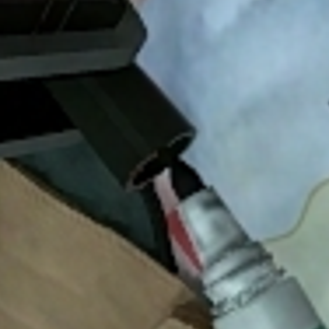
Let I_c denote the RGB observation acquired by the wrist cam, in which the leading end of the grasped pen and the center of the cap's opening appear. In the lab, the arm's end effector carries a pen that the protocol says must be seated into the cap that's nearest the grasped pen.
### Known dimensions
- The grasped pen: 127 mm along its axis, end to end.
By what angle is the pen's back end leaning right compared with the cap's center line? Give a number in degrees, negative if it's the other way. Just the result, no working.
-10

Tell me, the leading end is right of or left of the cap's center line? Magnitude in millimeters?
right, 1.6 mm

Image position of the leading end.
x=172, y=158

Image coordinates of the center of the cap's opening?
x=161, y=160

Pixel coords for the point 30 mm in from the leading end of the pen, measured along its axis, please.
x=263, y=315

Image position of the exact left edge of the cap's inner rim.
x=133, y=184

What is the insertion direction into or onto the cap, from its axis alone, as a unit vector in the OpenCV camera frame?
[-0.64, -0.75, 0.15]

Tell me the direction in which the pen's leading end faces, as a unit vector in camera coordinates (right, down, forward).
[-0.50, -0.85, 0.14]

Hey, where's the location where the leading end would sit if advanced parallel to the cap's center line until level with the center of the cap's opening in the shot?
x=166, y=151
